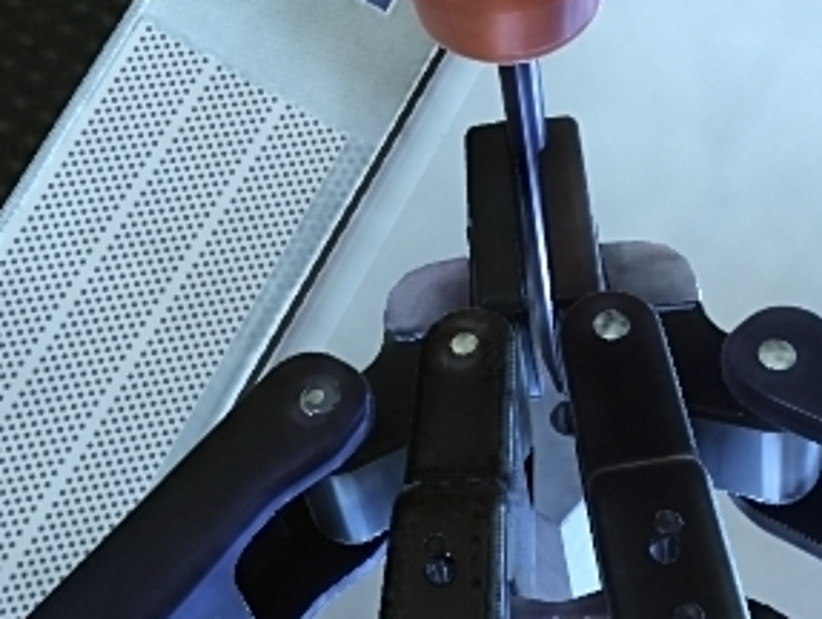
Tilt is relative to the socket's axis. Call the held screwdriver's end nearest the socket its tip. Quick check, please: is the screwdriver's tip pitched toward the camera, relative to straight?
No
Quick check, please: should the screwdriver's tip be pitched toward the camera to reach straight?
Yes
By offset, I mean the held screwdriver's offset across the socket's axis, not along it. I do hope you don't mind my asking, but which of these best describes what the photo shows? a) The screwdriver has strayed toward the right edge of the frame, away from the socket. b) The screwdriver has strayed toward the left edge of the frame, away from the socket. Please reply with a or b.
b
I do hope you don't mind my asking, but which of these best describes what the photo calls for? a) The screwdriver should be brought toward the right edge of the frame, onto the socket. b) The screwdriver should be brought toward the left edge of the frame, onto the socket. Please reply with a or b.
a
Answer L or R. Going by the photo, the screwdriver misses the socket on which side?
L
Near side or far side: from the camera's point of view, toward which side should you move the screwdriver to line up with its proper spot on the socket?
Near side
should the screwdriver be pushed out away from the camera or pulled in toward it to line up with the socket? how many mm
pulled in toward the camera, 2 mm
